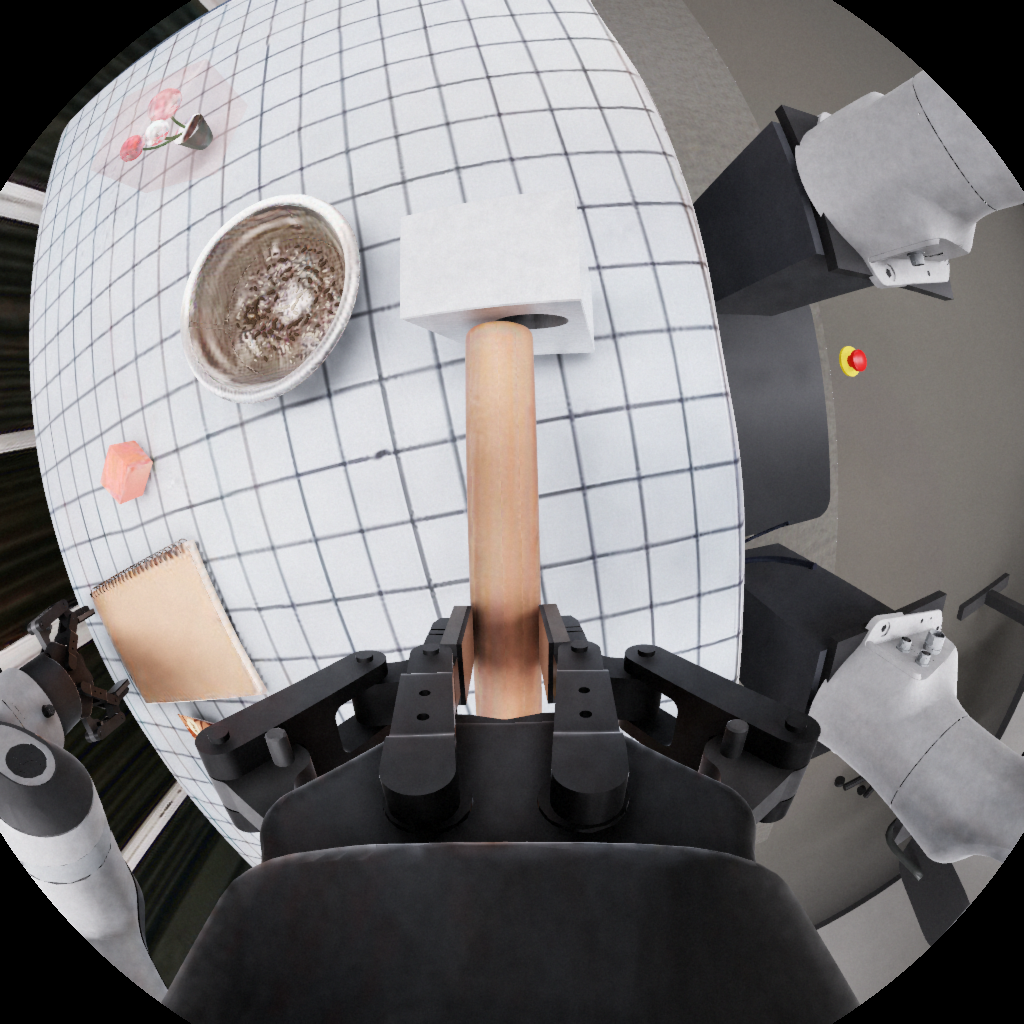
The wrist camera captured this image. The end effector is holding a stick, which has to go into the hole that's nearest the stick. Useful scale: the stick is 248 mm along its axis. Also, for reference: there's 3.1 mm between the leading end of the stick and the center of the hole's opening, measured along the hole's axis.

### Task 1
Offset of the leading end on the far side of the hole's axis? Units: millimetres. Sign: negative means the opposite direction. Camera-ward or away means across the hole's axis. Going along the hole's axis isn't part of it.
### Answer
1.2

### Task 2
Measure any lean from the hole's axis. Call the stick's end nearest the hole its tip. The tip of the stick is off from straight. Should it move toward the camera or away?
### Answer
toward

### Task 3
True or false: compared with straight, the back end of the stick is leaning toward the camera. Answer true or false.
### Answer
true

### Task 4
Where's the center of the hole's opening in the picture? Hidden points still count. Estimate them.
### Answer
(530, 322)

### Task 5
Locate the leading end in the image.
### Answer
(498, 331)

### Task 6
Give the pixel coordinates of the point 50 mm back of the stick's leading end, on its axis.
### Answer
(501, 451)

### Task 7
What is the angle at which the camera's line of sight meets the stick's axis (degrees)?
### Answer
65 degrees

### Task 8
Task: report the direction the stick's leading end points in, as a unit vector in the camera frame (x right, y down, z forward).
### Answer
[-0.03, -1.00, -0.01]

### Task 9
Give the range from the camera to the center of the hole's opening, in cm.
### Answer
17.3 cm

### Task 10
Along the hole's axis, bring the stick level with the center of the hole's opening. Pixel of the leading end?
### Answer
(498, 323)
